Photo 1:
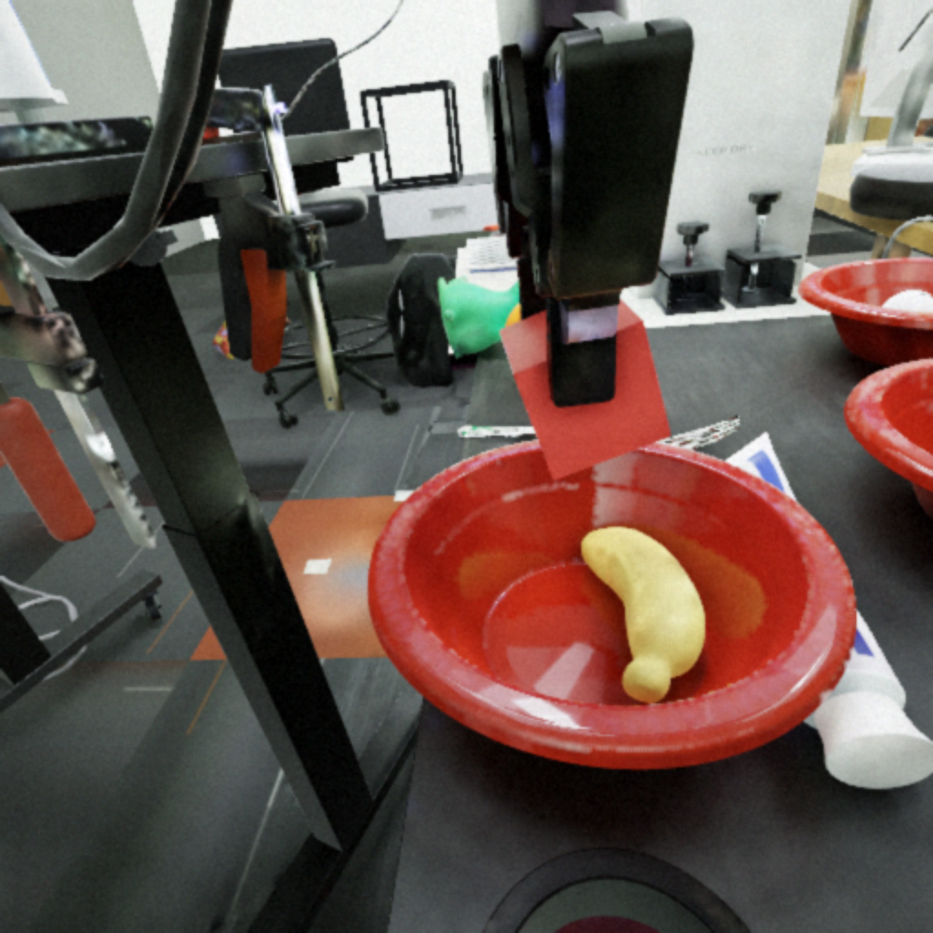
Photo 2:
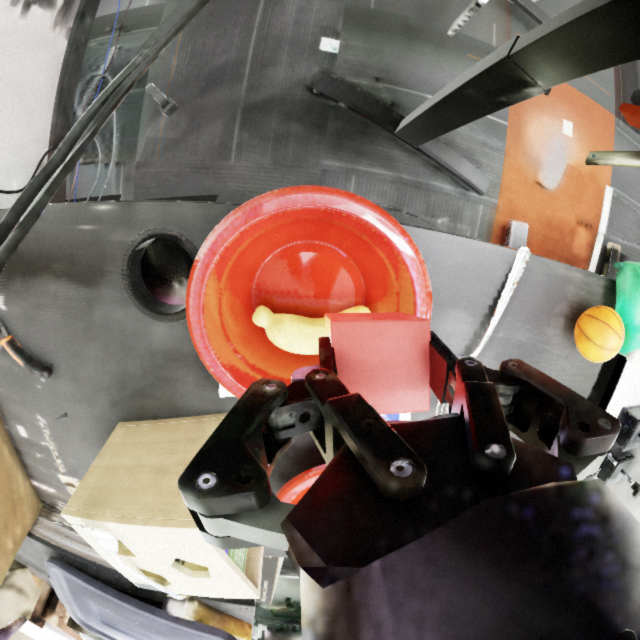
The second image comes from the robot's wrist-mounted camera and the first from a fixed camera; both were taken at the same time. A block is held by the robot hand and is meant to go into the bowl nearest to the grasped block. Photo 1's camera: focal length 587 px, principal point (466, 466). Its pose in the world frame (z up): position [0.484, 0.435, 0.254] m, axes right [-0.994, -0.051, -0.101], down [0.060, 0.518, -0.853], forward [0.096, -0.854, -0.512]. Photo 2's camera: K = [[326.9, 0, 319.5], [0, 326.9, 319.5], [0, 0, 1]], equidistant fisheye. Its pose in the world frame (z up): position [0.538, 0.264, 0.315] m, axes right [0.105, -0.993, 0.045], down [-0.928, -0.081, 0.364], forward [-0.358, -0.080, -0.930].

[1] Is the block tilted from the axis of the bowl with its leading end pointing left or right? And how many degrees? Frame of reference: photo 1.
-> right, 14°

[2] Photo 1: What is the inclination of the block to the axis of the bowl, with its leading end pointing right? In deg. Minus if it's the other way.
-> 14

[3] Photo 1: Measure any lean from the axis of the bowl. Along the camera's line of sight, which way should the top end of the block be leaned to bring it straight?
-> Away from the camera

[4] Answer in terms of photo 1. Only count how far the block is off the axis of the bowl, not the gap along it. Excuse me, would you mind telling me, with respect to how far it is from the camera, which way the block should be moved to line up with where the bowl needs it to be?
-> Nearer the camera
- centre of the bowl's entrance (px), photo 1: (594, 539)
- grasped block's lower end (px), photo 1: (596, 429)
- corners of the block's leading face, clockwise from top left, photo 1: (533, 421), (633, 385), (674, 439), (553, 481)
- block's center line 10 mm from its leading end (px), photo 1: (590, 409)
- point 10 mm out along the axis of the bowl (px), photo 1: (595, 518)
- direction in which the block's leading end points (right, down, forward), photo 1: [0.35, 0.79, 0.50]
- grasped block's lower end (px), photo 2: (365, 350)
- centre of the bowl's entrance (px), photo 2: (309, 320)
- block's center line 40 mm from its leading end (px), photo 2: (379, 366)
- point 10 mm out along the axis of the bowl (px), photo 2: (309, 326)
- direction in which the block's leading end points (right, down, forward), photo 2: [-0.03, -0.11, 0.99]
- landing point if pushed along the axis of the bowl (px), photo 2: (358, 331)
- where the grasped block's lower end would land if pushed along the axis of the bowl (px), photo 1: (595, 489)
